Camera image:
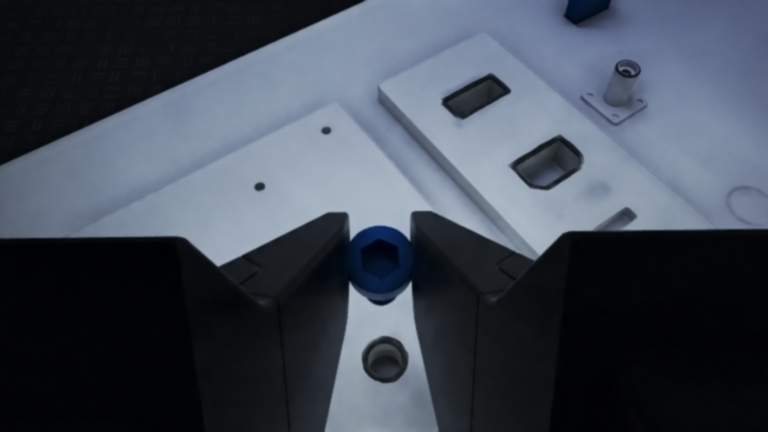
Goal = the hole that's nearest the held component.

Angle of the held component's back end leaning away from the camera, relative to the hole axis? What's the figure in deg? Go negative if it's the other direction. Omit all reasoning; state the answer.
-15.0
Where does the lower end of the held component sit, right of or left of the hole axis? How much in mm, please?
0.2 mm left
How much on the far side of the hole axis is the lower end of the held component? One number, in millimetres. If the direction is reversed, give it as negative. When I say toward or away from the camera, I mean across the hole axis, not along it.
6.3
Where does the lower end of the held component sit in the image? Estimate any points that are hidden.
(381, 287)
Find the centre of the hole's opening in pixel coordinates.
(384, 359)
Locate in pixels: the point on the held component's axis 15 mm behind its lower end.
(380, 273)
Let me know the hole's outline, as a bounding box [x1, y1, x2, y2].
[368, 342, 401, 375]
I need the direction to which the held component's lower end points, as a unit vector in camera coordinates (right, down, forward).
[0.00, 0.30, 0.95]
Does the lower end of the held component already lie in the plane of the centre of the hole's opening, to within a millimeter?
No
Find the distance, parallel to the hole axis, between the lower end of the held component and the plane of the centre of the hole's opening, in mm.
30.2 mm
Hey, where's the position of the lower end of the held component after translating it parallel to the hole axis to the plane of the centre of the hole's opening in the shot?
(383, 336)
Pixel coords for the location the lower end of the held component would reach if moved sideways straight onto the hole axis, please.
(382, 313)
